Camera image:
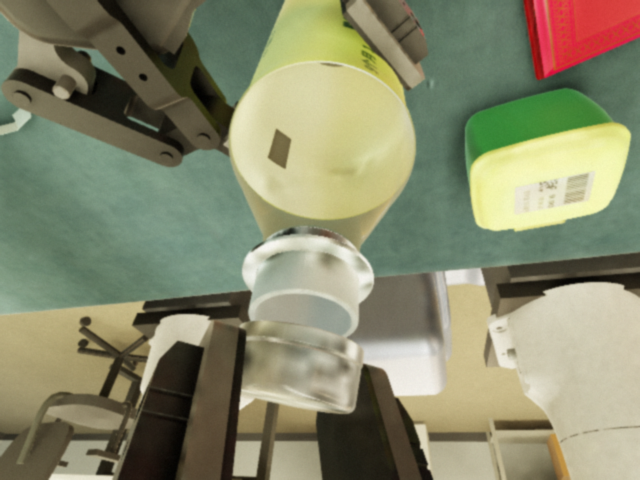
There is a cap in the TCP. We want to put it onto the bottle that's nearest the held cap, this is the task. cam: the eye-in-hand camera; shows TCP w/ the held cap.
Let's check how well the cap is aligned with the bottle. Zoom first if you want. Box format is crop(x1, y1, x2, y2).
crop(230, 250, 410, 430)
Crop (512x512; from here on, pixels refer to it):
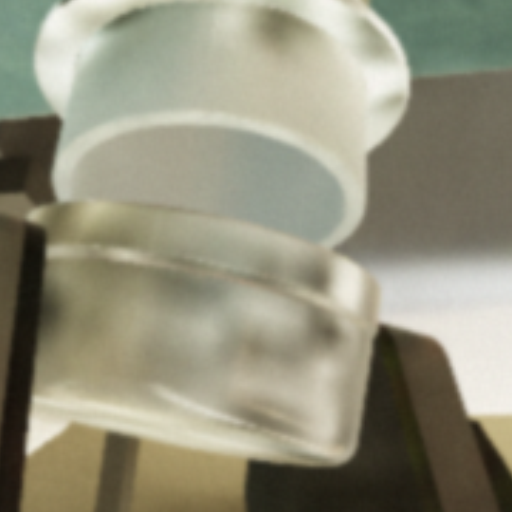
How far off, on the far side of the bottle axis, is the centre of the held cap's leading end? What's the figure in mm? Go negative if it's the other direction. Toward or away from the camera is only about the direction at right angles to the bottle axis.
+2
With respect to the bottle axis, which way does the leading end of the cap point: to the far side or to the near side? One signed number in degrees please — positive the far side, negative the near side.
-12
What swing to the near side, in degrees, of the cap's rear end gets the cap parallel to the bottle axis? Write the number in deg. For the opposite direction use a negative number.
+12
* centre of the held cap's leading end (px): (201, 260)
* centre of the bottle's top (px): (207, 202)
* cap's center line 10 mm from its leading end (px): (174, 395)
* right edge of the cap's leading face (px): (379, 295)
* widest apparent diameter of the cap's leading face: 364 px
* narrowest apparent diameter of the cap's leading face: 84 px
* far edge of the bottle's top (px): (200, 270)
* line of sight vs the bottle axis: 62°
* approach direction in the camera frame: [0.06, -0.76, 0.65]
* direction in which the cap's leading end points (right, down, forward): [0.18, -0.86, 0.48]
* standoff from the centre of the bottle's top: 4 mm
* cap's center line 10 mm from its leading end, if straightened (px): (188, 391)
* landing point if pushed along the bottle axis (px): (206, 213)
